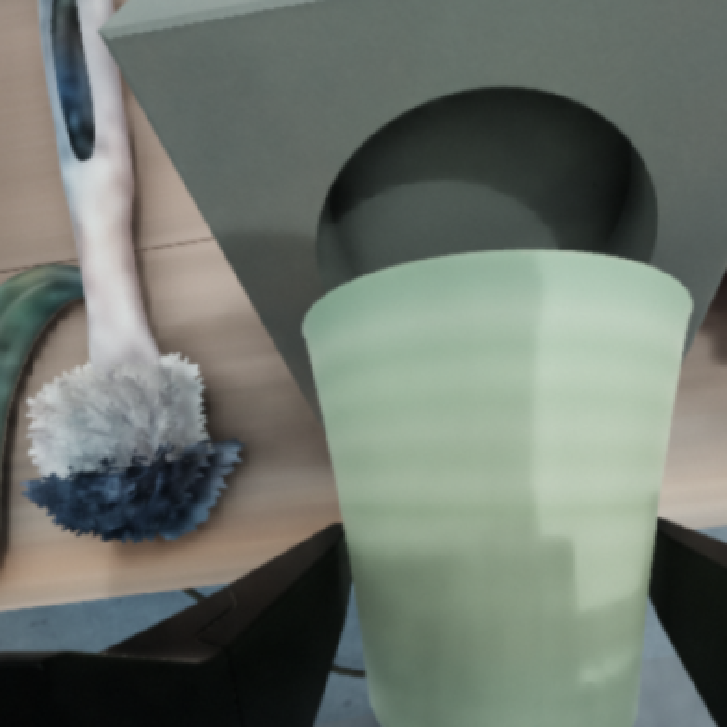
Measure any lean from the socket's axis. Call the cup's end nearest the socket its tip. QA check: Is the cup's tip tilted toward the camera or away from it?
The tip is tilted 27° toward the camera.
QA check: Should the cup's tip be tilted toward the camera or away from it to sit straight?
The tip should be tilted 27° away from the camera.
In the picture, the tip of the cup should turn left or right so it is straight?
left
